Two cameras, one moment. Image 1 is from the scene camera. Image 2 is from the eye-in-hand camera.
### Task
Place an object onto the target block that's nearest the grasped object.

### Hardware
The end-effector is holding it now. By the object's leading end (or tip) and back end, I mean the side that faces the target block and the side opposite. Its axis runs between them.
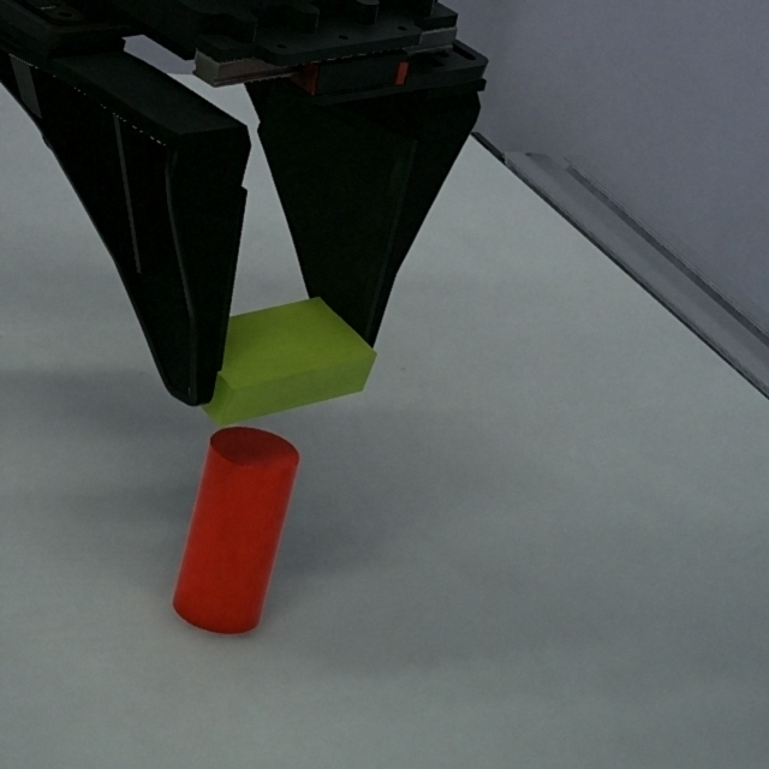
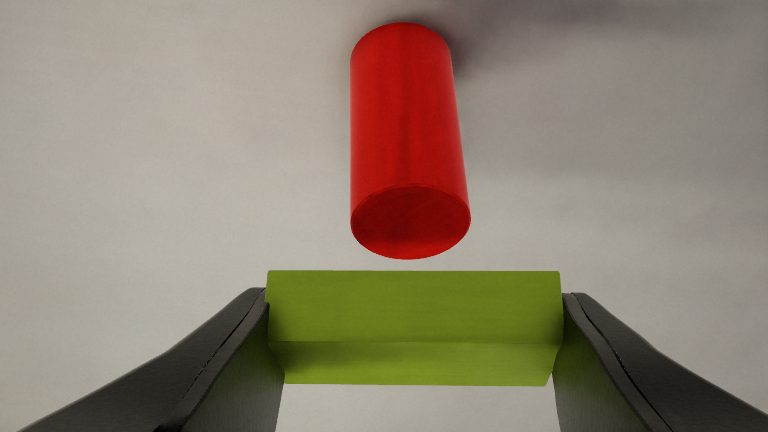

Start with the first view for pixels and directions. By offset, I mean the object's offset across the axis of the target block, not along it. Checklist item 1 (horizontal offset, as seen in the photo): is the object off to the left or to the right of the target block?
Left

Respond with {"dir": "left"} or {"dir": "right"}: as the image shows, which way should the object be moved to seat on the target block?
{"dir": "right"}

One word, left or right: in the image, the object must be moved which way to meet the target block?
right

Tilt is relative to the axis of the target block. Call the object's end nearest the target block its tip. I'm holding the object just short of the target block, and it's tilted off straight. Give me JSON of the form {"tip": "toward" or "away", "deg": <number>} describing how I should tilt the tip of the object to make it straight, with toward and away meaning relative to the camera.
{"tip": "toward", "deg": 10.7}

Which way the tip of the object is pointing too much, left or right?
It points too much to the left.

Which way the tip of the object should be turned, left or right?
It should be turned to the right.

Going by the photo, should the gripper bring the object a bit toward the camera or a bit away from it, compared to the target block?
A bit toward the camera, 1.4 mm.

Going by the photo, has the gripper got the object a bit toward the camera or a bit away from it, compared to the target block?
A bit away from the camera, 1.4 mm.

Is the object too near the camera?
No
